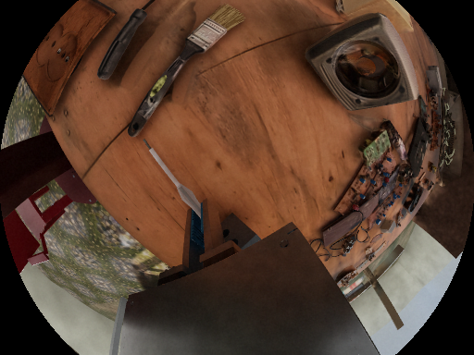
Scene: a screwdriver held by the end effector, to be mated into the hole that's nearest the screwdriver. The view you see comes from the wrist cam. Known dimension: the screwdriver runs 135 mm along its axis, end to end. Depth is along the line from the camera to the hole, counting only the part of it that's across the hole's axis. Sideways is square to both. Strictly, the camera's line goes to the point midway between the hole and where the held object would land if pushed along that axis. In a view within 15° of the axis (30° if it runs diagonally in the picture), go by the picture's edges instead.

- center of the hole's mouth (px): (224, 233)
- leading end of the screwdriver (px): (220, 233)
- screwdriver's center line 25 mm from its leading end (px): (208, 219)
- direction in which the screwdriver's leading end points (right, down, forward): [0.51, 0.77, 0.39]
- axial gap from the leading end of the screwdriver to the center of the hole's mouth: 2.7 mm
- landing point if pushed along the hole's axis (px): (221, 234)
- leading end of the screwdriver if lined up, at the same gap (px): (223, 232)
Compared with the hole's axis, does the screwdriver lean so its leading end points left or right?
left
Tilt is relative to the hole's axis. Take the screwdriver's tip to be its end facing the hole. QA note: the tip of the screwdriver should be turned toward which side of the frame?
Right
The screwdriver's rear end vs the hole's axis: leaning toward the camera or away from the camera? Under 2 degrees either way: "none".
none
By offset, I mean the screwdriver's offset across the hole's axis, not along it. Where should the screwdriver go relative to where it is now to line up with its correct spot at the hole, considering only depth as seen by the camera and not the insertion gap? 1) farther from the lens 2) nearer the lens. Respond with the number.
2
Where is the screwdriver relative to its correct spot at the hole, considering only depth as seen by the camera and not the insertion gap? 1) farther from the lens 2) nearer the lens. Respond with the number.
1
